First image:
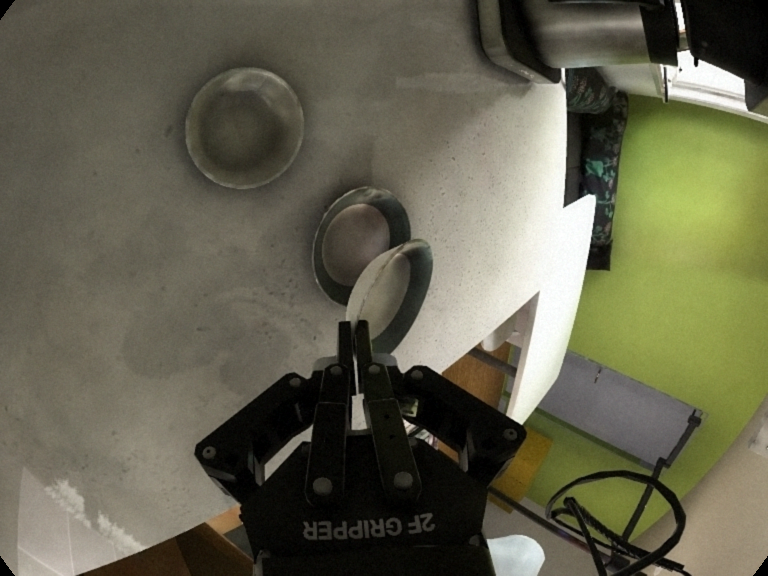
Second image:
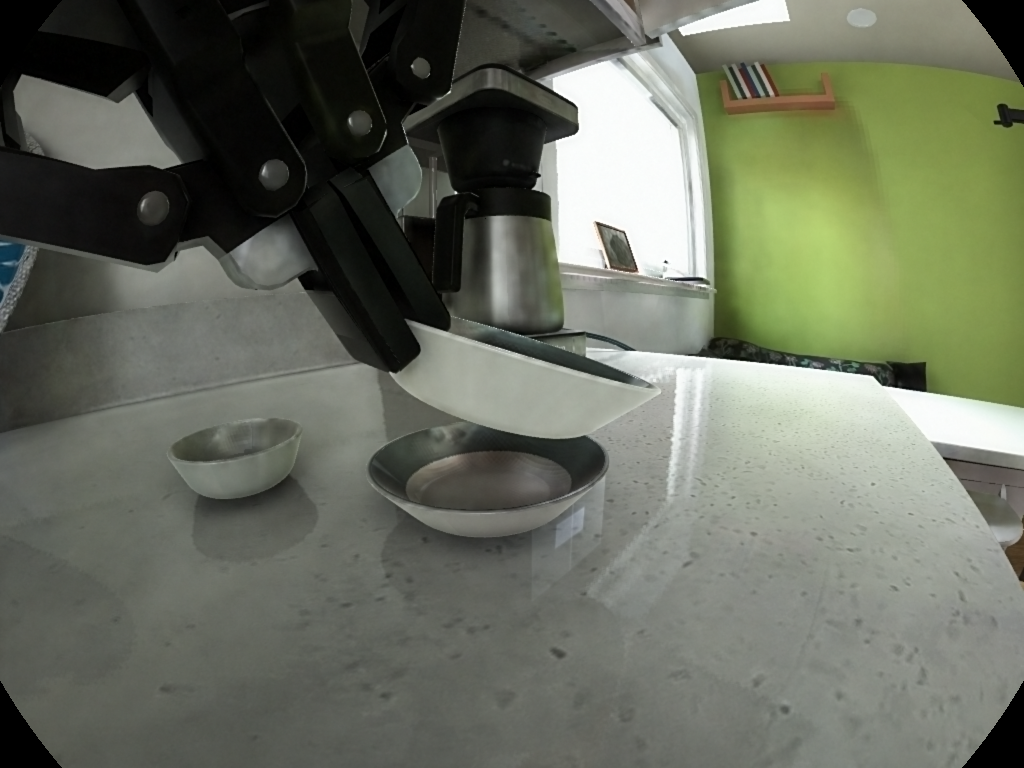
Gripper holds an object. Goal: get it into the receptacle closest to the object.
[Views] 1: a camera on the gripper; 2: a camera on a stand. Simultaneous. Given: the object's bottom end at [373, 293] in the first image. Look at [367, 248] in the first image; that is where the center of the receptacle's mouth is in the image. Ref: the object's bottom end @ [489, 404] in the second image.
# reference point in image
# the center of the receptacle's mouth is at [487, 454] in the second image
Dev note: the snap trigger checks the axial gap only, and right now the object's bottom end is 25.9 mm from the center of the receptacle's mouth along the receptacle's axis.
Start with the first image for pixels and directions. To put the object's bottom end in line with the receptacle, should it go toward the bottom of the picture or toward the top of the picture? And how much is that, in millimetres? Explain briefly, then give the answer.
Leading end at [373, 293], receptacle at [367, 248]
Gap along the axis ≈ 25.9 mm
Pushed straight in, it lands at [350, 282]
Its miss has a component of 37.9 px toward the bottom of the picture
Scale that way ≈ 1.39 px/mm
Offset = 37.9 / 1.39 = 27.3 mm
Answer: 27.3 mm up

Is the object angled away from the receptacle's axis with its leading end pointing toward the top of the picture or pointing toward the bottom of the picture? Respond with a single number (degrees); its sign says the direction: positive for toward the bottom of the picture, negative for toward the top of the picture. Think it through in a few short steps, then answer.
Leading end at [373, 293]
20 mm back along its center line: [398, 305]
If it were straight, that would be at [393, 303]
The difference has a component of 1.1 px toward the bottom of the picture
At about 1.6 px/mm, that's 1.1 / 1.6 = 0.7 mm
Its back end leans asin(0.7 / 20) = 2° that way, so its leading end points toward the top of the picture
Answer: -2

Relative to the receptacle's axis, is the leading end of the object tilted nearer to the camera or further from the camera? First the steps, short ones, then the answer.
If it were straight, the object would be seen about 45° from end-on
It's seen about 63° from end-on
Its back end leans 63 - 45 = 18° further from the camera, so its leading end points nearer to the camera
Answer: nearer

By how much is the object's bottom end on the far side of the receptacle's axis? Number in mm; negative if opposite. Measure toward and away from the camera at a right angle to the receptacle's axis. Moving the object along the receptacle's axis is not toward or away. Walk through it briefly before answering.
The first image: leading end at [373, 293], receptacle at [367, 248]
The second image: leading end at [489, 404], receptacle at [487, 454]
Let g be the gap along the axis, d the offset away from the first image's camera, and s the offset downward in the first image
s ≈ 27.2 mm
In the first image it looks 13.0 mm out along the axis: 0.65 g + 0.76 d - 0.07 s = 13.0
In the second image it looks 14.4 mm out along the axis: 0.93 g + 0.05 d - 0.35 s = 14.4
Solving: g = 25.9 mm, d = -2.5 mm
Answer: -2.5

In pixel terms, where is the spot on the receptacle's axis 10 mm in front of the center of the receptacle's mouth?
[376, 251]

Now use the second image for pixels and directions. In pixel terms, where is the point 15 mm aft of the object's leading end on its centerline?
[504, 354]

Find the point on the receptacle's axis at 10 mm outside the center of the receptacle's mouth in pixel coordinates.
[486, 428]

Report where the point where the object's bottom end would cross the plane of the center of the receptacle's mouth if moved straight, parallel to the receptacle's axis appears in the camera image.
[492, 485]
